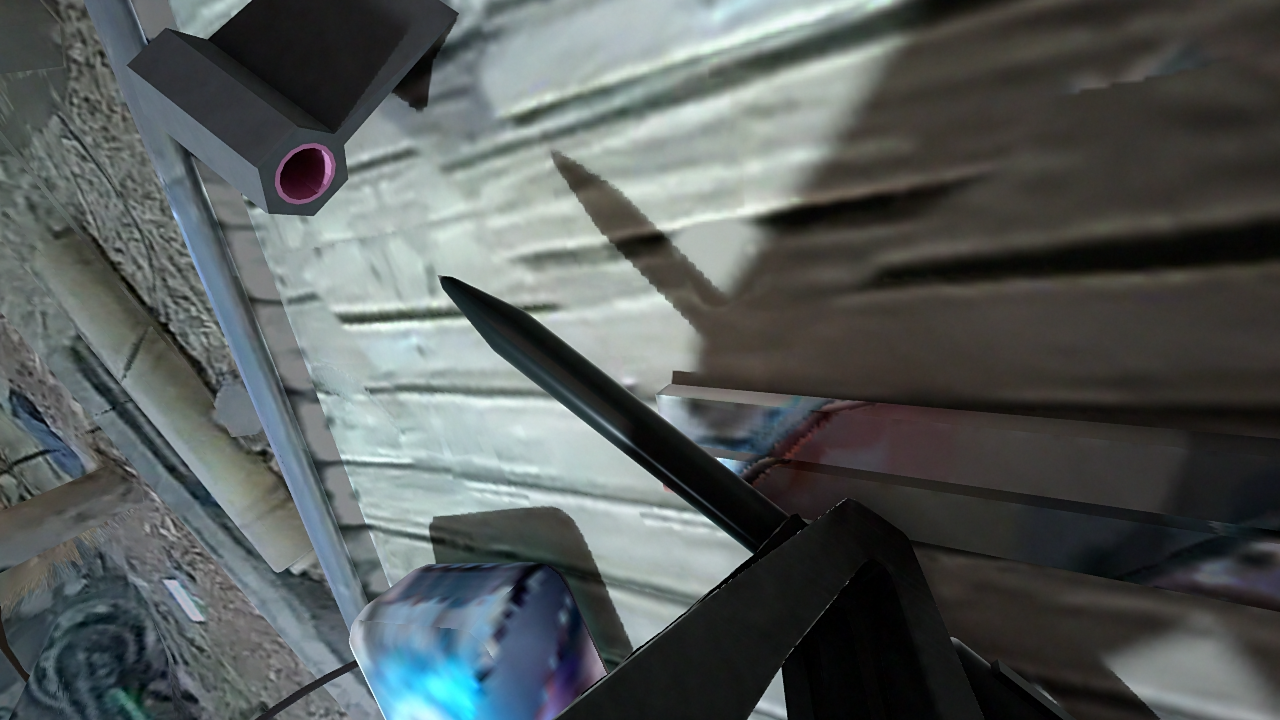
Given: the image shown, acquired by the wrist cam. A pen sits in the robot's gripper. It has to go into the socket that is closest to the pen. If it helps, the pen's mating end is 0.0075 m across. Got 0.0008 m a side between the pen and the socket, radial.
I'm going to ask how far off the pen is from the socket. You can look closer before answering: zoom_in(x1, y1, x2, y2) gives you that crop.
zoom_in(180, 90, 580, 490)
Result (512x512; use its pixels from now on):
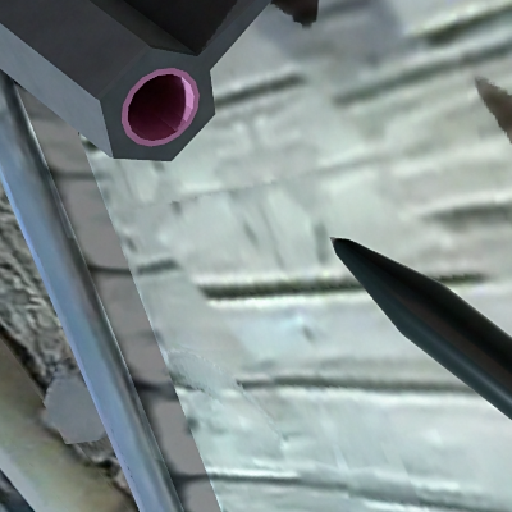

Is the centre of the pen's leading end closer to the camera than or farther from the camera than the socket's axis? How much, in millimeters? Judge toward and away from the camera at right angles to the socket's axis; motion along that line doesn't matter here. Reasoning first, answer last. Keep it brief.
Leading end at (329, 236), socket at (161, 107)
Gap along the axis ≈ 29.6 mm
Pushed straight in, it lands at (163, 109)
Its miss has a component of 2.5 px farther from the camera
Scale that way ≈ 6.26 px/mm
Offset = 2.5 / 6.26 = 0.4 mm
Final answer: Farther, 0.4 mm

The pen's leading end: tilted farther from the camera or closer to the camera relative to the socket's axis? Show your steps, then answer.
If it were straight, the pen would be seen about 58° from end-on
It's seen about 68° from end-on
Its back end leans 68 - 58 = 10° farther from the camera, so its leading end points closer to the camera
Final answer: Closer

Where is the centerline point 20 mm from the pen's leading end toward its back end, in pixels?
(462, 340)

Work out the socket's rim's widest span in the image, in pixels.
74 px

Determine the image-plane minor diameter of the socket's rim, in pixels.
57 px

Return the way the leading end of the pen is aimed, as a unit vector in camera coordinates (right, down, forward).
[-0.79, -0.61, 0.08]

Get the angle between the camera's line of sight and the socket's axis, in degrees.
46 degrees

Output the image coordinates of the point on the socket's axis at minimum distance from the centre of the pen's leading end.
(327, 236)
